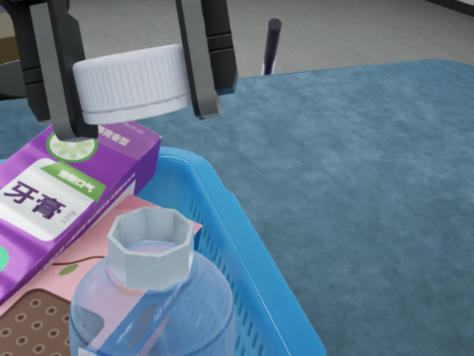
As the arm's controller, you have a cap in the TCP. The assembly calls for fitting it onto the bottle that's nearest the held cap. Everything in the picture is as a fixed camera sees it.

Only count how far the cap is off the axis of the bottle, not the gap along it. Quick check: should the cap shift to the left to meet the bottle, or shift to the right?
It should shift to the right.

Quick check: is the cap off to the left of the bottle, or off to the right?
It's off to the left.

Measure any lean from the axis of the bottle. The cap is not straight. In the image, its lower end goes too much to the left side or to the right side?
right

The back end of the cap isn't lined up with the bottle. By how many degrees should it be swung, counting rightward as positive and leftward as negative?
+11°

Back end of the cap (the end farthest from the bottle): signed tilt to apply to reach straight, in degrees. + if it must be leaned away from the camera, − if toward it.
-17°

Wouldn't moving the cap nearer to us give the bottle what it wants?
Yes

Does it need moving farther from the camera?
No.
